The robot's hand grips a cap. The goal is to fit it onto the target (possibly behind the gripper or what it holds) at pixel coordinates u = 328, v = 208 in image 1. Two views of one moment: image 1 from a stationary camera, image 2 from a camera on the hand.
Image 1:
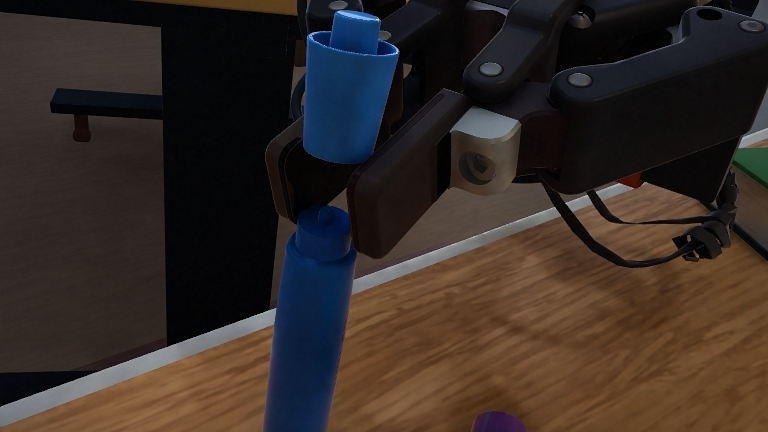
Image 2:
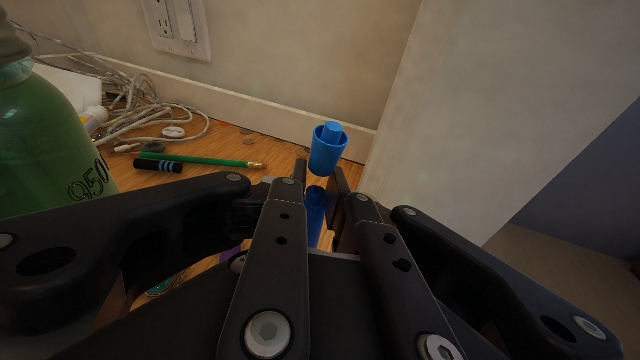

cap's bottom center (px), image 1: (337, 150)
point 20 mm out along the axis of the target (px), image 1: (340, 126)
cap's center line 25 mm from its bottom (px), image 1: (356, 27)
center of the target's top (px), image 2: (316, 187)
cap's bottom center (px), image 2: (320, 167)
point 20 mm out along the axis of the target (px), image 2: (322, 158)
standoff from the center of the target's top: 14 mm
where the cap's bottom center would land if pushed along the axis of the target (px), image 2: (316, 187)
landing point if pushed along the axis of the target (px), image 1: (329, 207)
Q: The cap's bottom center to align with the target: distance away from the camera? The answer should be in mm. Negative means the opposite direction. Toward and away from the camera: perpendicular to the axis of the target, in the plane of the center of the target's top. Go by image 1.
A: 0
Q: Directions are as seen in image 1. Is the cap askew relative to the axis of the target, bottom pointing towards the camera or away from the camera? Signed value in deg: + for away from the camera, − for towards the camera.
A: -9
